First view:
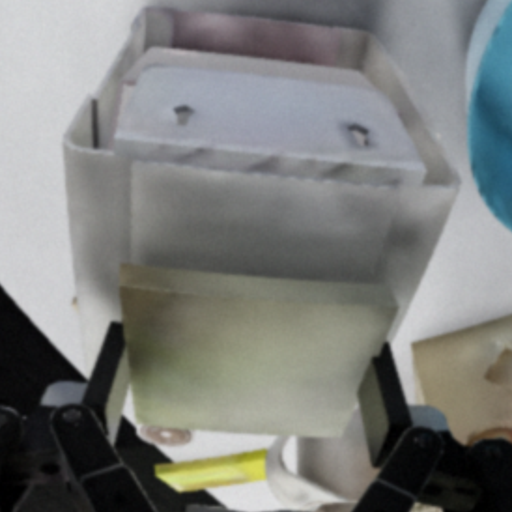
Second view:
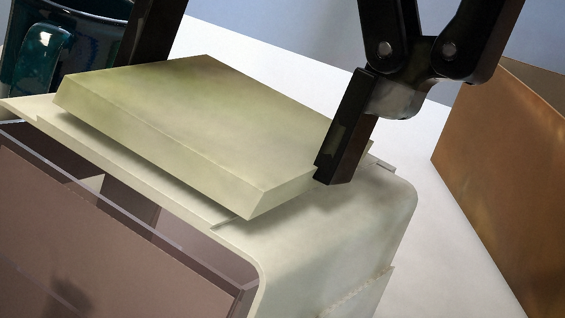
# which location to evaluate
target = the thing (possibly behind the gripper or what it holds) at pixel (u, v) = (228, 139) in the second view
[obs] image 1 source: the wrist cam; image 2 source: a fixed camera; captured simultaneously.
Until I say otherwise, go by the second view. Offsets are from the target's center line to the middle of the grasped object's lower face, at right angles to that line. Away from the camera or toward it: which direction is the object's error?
Toward the camera.
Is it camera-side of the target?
Yes.
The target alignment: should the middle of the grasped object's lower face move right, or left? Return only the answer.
Right
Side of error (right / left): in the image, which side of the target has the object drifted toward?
Left
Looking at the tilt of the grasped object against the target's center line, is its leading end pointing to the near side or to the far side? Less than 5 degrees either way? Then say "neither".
neither
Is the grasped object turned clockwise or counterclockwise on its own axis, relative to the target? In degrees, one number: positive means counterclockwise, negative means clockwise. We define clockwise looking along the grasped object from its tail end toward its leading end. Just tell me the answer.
2
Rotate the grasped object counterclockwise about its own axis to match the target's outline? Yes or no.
No
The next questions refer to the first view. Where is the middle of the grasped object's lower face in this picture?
(245, 356)
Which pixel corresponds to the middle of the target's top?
(243, 321)
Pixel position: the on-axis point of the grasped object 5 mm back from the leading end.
(245, 368)
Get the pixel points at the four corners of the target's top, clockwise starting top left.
(129, 161), (404, 189), (315, 415), (133, 401)
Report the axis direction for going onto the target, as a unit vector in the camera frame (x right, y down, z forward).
[0.03, -0.52, 0.85]
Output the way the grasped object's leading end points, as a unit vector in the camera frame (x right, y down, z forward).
[0.03, -0.54, 0.84]
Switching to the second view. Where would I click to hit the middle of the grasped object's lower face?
(216, 135)
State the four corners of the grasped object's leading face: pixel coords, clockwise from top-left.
(45, 103), (195, 75), (363, 163), (248, 221)
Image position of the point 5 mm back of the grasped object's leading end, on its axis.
(221, 122)
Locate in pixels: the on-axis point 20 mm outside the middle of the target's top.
(246, 87)
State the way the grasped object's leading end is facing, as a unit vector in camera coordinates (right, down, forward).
[-0.31, 0.87, 0.37]
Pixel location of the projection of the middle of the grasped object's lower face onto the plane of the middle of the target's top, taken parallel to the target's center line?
(213, 147)
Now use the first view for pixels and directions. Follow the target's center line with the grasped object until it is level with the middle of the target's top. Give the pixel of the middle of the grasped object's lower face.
(245, 345)
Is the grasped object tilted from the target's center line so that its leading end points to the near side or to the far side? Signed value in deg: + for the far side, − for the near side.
-1
